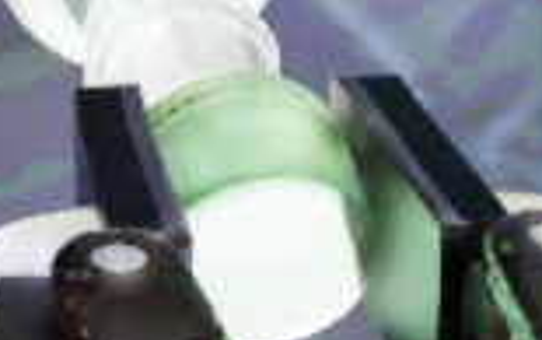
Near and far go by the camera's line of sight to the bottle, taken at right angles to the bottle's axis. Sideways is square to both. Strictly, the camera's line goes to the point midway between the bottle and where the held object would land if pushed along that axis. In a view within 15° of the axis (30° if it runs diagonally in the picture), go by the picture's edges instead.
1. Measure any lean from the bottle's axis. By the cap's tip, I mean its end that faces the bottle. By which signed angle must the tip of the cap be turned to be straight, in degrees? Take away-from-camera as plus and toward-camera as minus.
+6.4°

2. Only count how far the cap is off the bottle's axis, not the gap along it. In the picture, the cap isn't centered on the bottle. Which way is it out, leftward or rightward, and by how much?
Rightward, 2.8 mm
